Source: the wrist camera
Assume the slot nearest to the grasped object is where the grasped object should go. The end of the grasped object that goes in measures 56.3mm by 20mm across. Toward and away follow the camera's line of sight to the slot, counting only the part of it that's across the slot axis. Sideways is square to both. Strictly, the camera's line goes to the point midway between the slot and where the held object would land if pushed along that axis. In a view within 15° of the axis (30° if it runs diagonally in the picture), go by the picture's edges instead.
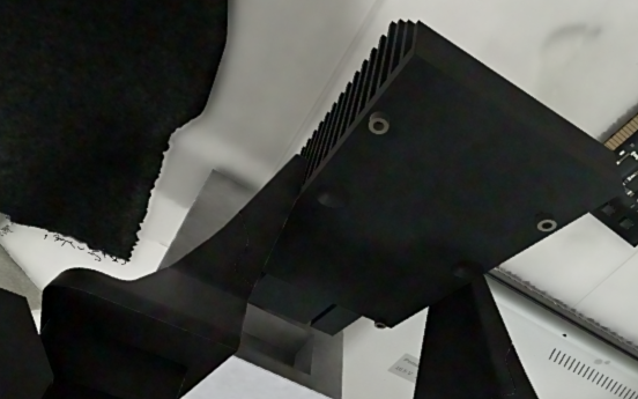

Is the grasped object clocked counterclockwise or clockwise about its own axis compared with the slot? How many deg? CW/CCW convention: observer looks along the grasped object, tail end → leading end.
counterclockwise, 2°
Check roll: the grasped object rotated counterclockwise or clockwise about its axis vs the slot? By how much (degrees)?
counterclockwise, 2°
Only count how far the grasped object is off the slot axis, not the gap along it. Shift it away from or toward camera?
Toward
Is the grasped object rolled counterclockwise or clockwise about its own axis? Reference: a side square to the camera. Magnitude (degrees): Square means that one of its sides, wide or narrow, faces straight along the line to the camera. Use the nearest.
counterclockwise, 26°
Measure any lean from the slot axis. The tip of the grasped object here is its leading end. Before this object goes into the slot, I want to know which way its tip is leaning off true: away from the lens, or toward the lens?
Away from the lens
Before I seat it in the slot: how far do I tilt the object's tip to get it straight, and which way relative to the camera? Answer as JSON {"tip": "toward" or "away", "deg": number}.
{"tip": "toward", "deg": 17}
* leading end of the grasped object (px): [282, 292]
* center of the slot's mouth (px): [253, 327]
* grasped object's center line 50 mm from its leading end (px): [336, 239]
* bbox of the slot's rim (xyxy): [180, 279, 314, 375]
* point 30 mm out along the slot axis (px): [288, 283]
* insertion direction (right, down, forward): [-0.55, 0.69, 0.48]
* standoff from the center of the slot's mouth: 11 mm
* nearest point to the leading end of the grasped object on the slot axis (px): [265, 311]
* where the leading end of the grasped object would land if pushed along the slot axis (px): [270, 307]
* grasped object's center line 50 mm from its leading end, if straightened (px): [344, 215]
